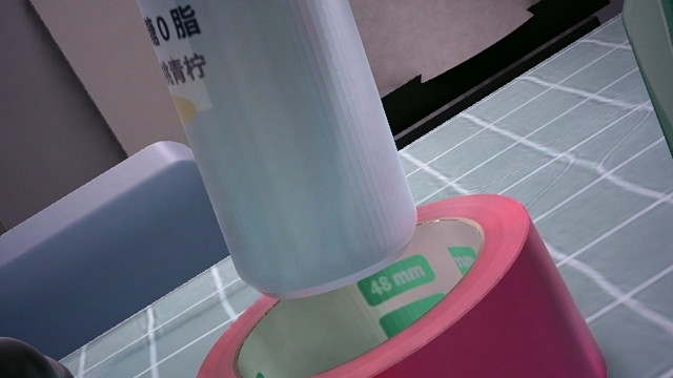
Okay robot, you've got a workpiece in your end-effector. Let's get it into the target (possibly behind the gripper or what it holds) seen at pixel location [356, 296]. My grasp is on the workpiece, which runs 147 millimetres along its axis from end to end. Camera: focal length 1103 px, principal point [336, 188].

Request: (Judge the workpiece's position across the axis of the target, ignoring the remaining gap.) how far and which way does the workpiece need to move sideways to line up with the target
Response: 0.6 mm right
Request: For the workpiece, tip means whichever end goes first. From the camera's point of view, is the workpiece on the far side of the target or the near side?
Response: The far side
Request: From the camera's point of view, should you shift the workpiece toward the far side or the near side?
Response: The near side
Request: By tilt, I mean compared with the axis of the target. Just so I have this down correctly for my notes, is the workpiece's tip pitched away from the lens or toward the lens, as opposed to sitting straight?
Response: Toward
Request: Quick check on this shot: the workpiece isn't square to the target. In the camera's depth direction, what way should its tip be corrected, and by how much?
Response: Away from the camera, 2°
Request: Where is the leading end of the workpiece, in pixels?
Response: [335, 266]
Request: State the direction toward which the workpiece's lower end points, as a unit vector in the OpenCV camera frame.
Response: [0.32, 0.93, 0.21]
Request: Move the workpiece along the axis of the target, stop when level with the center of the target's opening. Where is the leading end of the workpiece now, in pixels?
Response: [349, 289]
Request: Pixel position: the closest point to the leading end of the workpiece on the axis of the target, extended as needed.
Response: [342, 272]
